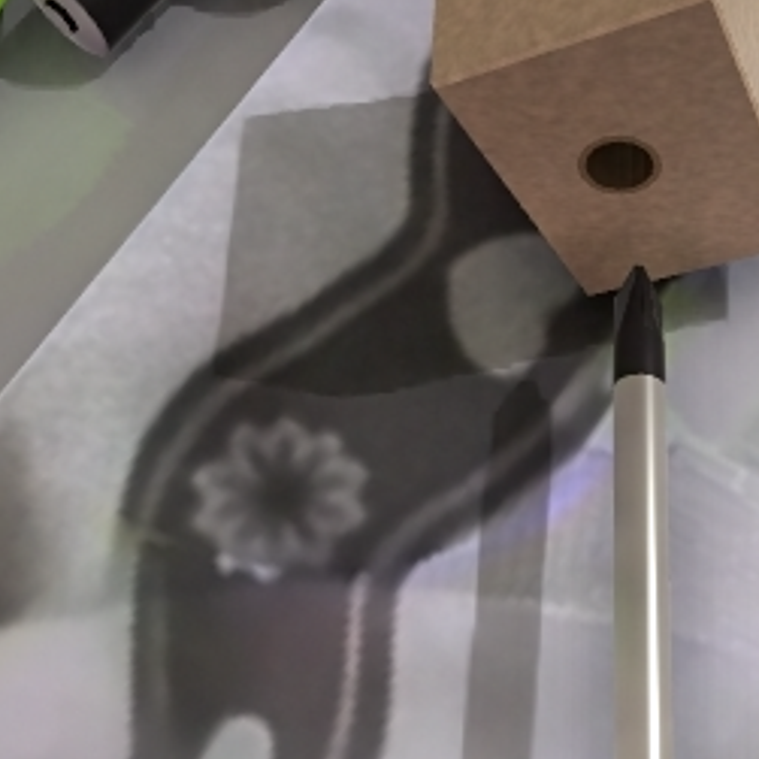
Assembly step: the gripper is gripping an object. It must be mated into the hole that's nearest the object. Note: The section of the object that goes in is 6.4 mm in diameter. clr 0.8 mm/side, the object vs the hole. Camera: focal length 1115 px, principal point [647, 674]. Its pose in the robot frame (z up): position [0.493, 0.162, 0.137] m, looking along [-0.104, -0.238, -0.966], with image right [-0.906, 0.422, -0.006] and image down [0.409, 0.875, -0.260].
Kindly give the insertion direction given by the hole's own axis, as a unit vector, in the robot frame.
[-0.42, -0.91, 0.00]
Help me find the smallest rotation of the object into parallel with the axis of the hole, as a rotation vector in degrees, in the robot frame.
[-3, 1, 0]
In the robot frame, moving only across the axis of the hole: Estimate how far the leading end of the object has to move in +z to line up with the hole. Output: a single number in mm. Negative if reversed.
+9
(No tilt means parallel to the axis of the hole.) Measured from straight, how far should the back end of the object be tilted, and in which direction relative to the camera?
3°, away from the camera
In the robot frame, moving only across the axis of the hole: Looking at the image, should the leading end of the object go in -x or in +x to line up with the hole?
+x
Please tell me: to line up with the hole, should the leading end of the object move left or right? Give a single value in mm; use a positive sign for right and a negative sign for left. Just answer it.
-2
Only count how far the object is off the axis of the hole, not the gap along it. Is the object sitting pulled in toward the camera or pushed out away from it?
Pushed out away from the camera, 9 mm.
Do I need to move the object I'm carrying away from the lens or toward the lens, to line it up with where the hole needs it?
I need to move it toward the lens.
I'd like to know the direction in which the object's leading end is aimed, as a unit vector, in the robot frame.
[-0.41, -0.91, -0.06]
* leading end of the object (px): [638, 268]
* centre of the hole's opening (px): [619, 166]
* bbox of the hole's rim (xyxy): [585, 141, 653, 189]
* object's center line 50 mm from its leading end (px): [642, 654]
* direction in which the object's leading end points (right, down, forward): [-0.01, -0.95, 0.31]
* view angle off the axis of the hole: 50 degrees
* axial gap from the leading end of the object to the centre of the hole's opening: 7 mm
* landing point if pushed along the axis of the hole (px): [637, 216]
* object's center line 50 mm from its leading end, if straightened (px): [640, 661]
